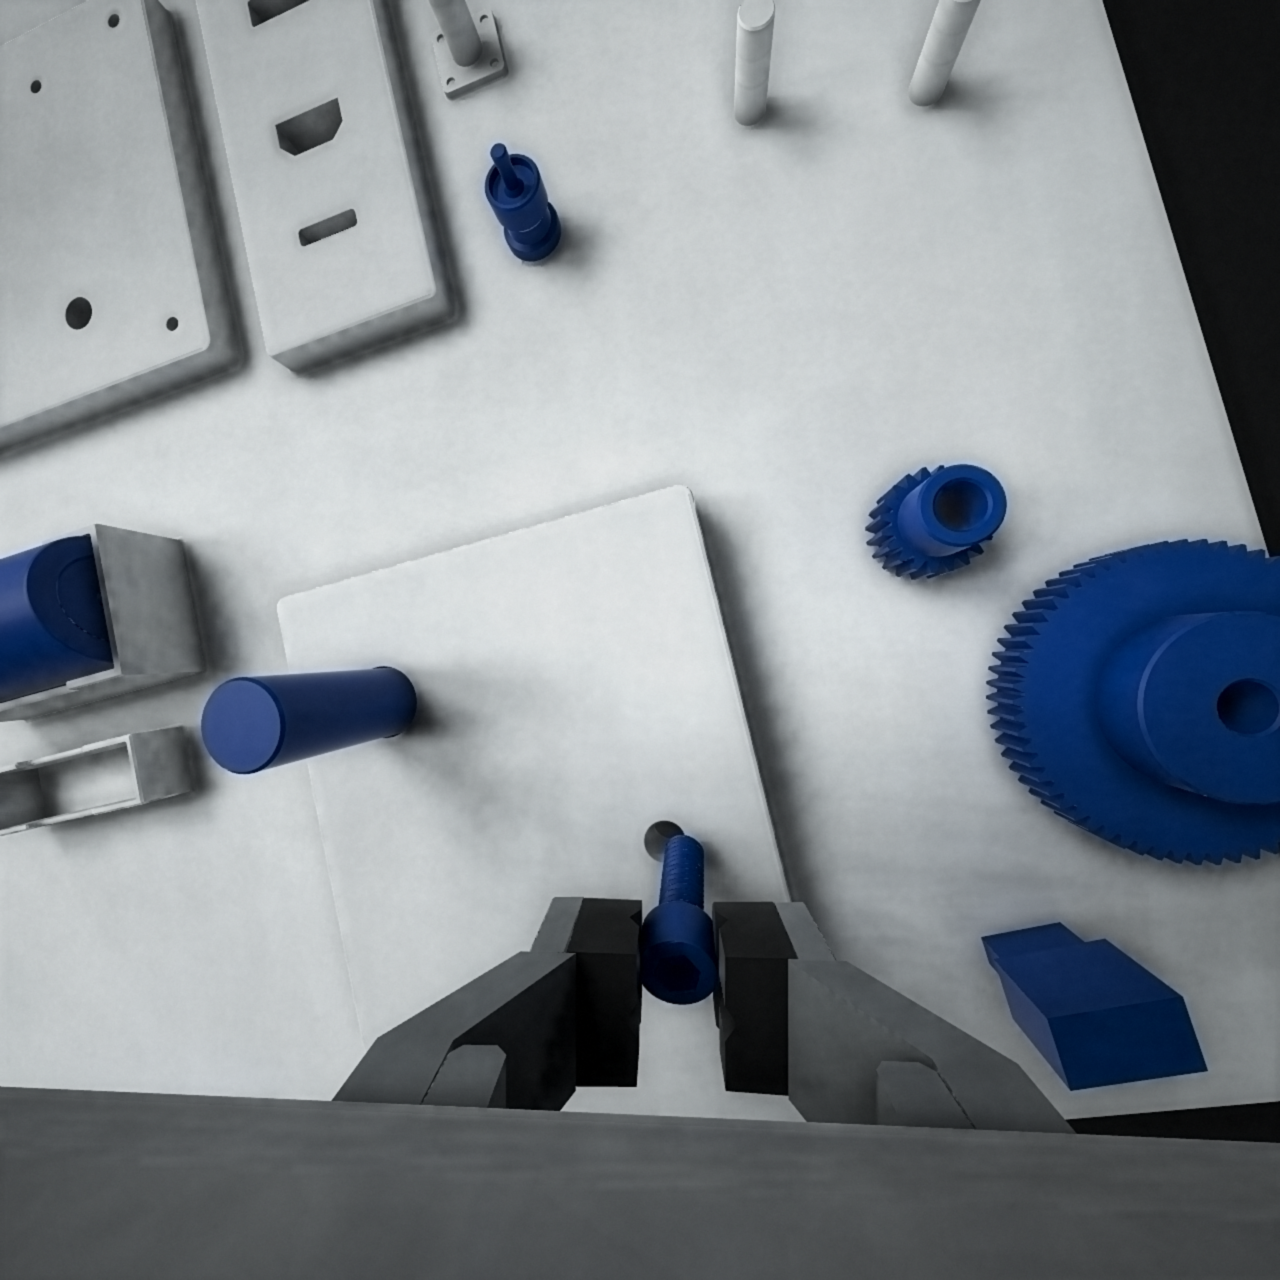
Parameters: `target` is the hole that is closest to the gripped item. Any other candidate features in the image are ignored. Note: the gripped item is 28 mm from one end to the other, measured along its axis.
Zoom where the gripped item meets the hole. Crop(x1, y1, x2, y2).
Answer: crop(580, 760, 760, 940)
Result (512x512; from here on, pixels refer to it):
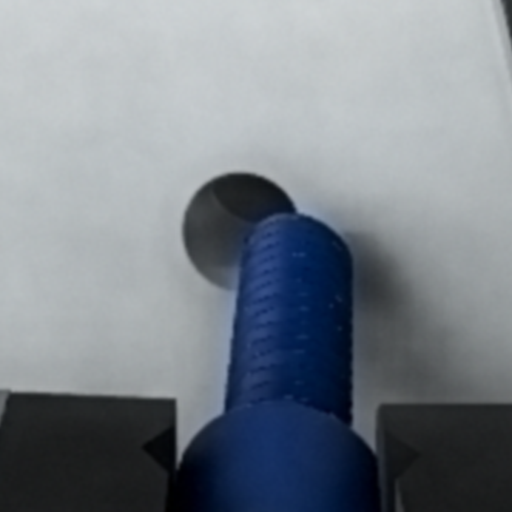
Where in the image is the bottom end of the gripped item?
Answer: [297, 257]
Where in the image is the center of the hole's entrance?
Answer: [243, 234]
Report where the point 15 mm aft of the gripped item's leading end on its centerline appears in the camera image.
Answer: [287, 417]
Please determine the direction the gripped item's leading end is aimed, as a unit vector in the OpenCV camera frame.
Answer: [0.13, -0.26, 0.96]
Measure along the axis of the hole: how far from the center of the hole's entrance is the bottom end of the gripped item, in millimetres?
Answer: 3.0 mm
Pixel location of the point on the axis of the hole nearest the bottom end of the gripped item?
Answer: [238, 250]
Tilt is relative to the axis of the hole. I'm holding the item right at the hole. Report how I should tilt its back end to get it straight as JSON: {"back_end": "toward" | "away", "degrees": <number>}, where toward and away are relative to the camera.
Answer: {"back_end": "toward", "degrees": 15}
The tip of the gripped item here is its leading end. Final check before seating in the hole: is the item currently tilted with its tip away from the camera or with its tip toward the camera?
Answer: It is tilted with its tip 15° toward the camera.
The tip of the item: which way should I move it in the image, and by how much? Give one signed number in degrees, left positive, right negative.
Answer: -4°
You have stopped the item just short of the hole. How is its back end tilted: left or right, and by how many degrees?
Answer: Right, 4°
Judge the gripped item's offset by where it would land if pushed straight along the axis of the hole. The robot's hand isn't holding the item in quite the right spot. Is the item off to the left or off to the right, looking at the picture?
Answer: It's off to the right.
